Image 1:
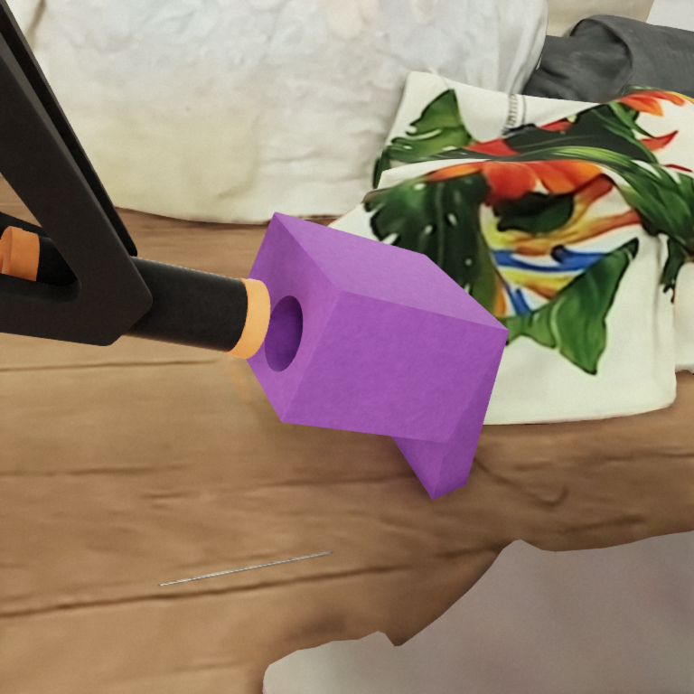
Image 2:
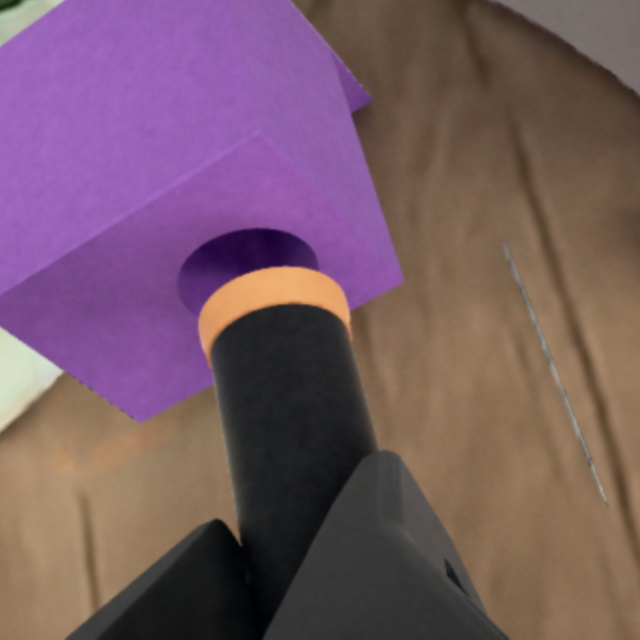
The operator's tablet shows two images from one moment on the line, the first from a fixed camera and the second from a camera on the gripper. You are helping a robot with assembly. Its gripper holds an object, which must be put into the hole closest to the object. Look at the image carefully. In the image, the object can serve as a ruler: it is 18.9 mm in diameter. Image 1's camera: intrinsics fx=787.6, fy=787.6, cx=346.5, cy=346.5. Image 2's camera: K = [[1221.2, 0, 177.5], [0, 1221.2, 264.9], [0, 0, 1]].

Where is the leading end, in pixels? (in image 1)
(253, 319)
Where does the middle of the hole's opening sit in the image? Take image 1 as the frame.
(283, 333)
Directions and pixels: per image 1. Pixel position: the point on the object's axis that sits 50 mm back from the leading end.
(34, 278)
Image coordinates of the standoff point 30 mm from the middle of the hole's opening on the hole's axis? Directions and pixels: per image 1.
(170, 311)
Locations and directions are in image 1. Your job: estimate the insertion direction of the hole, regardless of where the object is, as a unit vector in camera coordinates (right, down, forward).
[0.83, 0.16, 0.53]
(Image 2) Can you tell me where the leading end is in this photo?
(272, 314)
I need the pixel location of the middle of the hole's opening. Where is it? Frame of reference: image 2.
(248, 279)
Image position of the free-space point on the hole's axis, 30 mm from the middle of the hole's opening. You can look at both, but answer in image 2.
(285, 462)
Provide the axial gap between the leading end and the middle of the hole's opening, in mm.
11.7 mm
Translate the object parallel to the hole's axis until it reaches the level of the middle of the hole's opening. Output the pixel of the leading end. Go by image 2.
(257, 248)
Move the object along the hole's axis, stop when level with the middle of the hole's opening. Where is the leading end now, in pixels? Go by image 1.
(295, 328)
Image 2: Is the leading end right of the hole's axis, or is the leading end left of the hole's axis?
right
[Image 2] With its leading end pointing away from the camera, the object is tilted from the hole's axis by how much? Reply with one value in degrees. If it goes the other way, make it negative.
-1
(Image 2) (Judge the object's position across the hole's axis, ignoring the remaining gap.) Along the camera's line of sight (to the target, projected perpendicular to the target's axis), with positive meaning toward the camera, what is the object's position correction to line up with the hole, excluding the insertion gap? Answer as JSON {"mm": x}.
{"mm": -5.6}
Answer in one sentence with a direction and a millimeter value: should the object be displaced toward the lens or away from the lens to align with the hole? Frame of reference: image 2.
It should be displaced 5.6 mm away from the lens.
